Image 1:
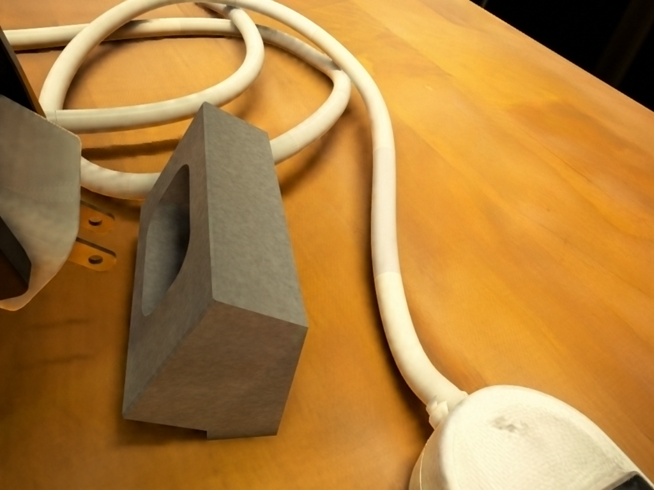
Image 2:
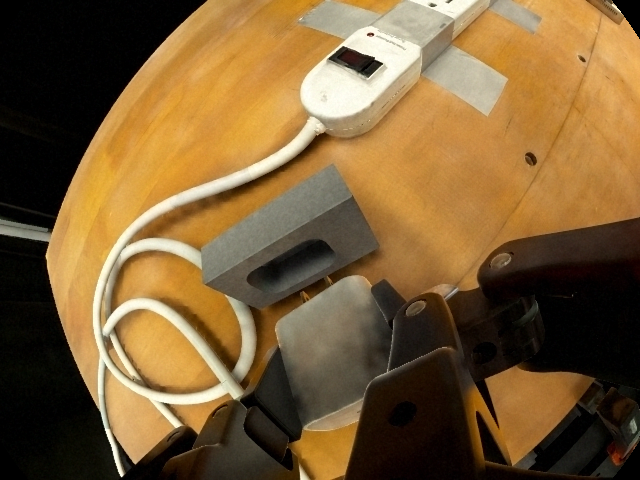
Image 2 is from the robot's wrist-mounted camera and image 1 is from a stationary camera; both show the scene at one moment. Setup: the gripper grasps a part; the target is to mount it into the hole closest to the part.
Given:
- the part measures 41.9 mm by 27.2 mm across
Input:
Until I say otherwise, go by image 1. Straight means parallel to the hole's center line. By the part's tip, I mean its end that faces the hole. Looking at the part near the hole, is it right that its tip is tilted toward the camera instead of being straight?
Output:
No

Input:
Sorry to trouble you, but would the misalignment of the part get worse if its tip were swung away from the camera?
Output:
Yes

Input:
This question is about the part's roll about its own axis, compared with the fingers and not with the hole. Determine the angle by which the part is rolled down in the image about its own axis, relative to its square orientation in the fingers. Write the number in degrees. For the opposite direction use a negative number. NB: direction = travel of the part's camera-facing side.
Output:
0

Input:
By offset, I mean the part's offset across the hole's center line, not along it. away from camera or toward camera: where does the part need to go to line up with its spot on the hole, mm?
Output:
away from camera, 4.8 mm

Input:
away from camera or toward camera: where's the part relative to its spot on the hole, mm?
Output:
toward camera, 4.8 mm

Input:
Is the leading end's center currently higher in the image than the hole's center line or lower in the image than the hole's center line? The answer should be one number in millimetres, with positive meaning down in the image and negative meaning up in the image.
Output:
6.4

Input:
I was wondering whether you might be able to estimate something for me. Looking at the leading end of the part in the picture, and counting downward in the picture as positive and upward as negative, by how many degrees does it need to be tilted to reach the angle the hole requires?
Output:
-5°

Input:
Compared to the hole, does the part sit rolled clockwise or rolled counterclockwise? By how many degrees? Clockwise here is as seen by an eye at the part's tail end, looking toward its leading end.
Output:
0°
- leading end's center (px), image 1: [112, 244]
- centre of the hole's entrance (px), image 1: [165, 235]
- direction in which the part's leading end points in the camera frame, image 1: [0.62, 0.37, 0.70]
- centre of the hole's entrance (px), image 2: [291, 269]
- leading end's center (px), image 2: [315, 286]
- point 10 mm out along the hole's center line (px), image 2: [297, 287]
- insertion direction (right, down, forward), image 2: [-0.30, -0.75, 0.59]
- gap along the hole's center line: 12.9 mm
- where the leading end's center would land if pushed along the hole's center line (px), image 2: [307, 262]
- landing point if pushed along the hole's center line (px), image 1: [162, 260]

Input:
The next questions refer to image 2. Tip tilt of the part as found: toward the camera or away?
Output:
As found, the tip is tilted 14° away from the camera.
